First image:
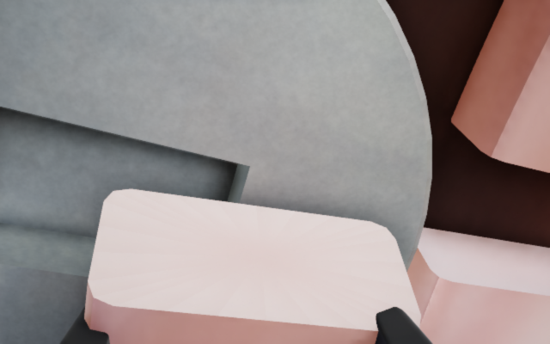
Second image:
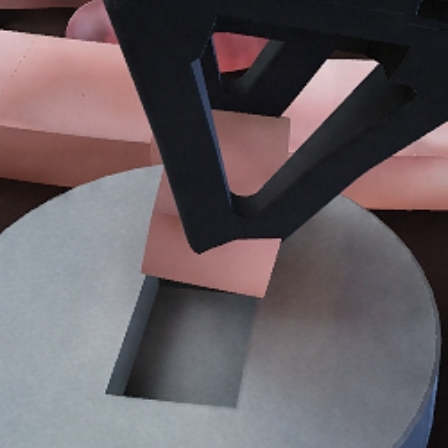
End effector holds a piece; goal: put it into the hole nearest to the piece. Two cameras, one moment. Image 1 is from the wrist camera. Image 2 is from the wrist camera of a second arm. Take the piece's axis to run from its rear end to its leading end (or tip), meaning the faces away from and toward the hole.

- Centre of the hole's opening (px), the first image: [100, 209]
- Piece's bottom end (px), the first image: [238, 267]
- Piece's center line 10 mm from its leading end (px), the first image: [241, 322]
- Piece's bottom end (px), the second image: [211, 226]
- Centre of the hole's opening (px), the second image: [190, 324]
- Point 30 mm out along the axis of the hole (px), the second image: [180, 217]
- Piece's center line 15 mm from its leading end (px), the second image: [224, 173]
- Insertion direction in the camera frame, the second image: [-0.01, 0.71, 0.71]
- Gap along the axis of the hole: 7.6 mm
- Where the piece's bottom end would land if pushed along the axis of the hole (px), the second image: [213, 251]
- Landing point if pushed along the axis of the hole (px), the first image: [236, 239]
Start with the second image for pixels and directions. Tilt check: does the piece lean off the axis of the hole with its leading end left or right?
Left
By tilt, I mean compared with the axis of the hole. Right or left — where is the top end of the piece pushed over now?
It is pushed over to the right.
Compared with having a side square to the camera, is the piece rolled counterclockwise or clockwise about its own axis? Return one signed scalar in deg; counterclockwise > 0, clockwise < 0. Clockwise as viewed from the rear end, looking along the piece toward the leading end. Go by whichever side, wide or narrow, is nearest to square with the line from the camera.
3.0
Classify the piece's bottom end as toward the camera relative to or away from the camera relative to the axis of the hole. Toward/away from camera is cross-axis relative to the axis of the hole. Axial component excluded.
Away
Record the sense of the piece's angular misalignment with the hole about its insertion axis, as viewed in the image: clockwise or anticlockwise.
anticlockwise
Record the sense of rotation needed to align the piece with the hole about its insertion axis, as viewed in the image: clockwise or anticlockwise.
clockwise
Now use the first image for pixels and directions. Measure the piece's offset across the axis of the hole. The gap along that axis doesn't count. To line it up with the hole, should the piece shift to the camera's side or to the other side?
the camera's side
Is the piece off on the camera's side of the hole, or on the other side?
the other side
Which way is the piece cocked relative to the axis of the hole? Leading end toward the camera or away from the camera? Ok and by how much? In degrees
Toward, 12.9 degrees
